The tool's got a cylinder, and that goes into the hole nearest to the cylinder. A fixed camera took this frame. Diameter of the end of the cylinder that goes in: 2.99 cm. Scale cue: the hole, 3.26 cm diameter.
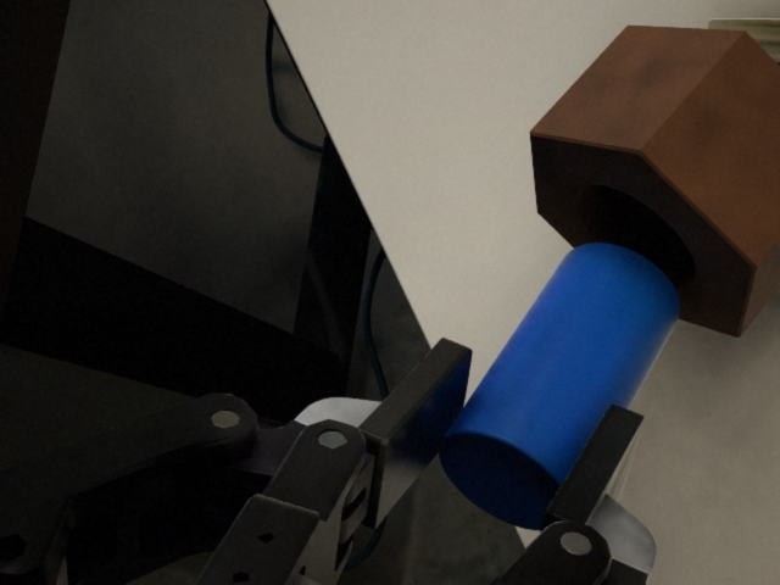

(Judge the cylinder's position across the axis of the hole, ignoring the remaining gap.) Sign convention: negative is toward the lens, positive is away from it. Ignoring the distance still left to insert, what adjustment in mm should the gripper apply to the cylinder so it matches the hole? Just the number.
-9
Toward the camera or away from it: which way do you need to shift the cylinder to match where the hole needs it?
Toward
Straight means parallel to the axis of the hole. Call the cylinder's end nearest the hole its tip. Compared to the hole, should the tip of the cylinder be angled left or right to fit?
Right.
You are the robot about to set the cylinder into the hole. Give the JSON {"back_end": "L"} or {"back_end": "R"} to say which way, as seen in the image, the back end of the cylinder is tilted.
{"back_end": "R"}
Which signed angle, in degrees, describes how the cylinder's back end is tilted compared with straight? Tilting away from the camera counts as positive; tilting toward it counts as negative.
-18.6°
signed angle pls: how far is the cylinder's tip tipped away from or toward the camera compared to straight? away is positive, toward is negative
+18.6°
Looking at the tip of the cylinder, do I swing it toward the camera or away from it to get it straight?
Toward
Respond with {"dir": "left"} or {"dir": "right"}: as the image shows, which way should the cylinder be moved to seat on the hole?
{"dir": "left"}
